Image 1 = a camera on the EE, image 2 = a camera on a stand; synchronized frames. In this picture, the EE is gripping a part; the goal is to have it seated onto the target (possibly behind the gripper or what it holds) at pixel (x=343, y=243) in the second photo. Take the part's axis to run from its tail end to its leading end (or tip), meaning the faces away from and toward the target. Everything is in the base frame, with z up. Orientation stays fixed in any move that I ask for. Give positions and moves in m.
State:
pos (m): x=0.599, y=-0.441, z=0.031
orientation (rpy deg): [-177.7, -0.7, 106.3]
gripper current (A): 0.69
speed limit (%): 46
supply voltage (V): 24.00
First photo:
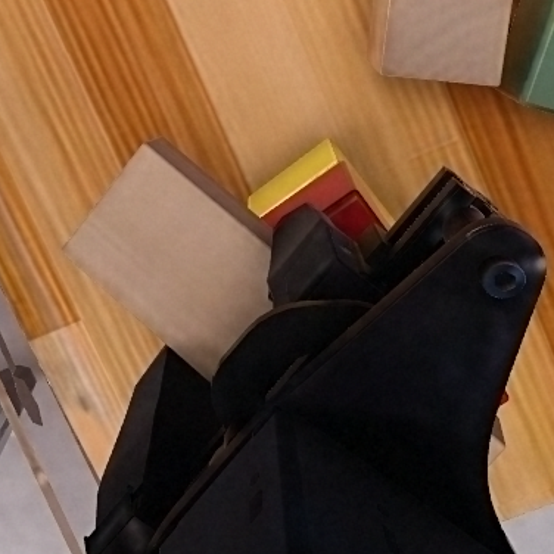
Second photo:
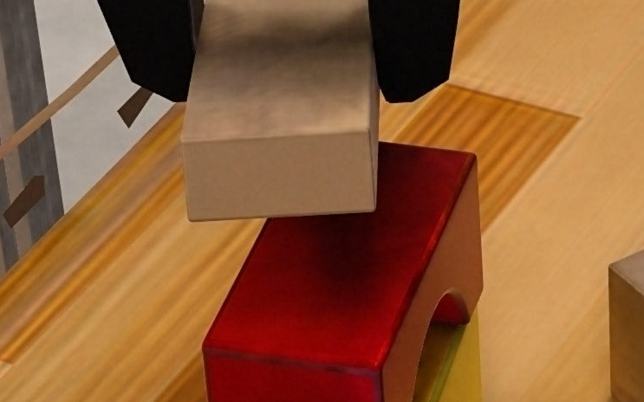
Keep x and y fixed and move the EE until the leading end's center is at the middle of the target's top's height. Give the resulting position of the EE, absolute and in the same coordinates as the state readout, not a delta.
x=0.599, y=-0.441, z=0.019
